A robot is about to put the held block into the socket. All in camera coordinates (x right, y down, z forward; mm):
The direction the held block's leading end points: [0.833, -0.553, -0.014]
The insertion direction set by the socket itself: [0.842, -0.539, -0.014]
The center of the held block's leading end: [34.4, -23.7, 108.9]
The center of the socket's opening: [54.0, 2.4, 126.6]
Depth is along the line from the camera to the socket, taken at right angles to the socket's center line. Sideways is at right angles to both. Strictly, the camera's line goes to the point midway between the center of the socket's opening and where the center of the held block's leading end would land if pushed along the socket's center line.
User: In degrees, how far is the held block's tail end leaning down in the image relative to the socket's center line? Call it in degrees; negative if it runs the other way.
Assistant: 1.0
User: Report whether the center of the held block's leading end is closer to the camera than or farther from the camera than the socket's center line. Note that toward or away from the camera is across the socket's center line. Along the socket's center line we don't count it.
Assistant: Closer
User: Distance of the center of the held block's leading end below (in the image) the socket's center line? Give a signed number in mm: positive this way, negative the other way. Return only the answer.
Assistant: -30.0
